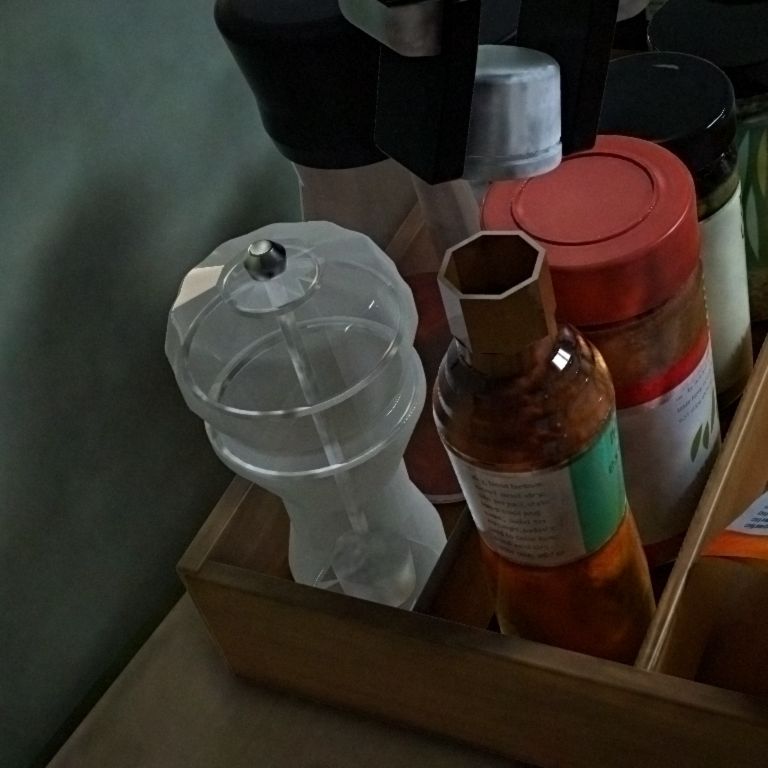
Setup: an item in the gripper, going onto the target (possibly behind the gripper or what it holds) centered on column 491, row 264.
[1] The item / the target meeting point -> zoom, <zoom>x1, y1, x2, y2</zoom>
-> <zoom>290, 0, 730, 440</zoom>
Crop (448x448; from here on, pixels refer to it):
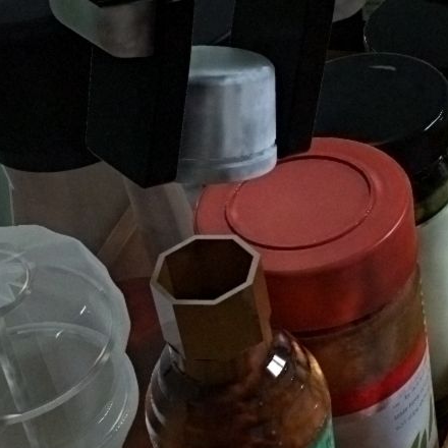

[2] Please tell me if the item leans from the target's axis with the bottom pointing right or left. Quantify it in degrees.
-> left, 13°

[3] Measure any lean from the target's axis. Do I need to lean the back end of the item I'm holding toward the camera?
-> Yes.

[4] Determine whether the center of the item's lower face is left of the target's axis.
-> no

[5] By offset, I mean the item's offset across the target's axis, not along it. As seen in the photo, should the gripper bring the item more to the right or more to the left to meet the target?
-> It should bring it more to the left.

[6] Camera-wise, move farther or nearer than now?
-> Farther

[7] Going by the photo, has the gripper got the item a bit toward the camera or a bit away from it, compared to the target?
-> A bit toward the camera, 3.6 mm.

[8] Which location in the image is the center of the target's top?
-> (204, 268)

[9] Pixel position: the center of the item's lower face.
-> (201, 161)

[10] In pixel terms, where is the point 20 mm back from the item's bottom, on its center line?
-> (204, 61)

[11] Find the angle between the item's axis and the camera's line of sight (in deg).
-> 72°

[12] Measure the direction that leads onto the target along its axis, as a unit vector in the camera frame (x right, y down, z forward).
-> [0.22, 0.70, 0.68]

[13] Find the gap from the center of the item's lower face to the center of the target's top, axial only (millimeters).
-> 30.0 mm

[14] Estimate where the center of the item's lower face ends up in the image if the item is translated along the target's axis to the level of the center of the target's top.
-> (225, 275)

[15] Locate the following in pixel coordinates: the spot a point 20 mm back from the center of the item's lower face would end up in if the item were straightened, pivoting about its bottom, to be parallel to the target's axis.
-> (183, 76)

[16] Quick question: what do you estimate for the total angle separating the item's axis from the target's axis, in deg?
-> 21°
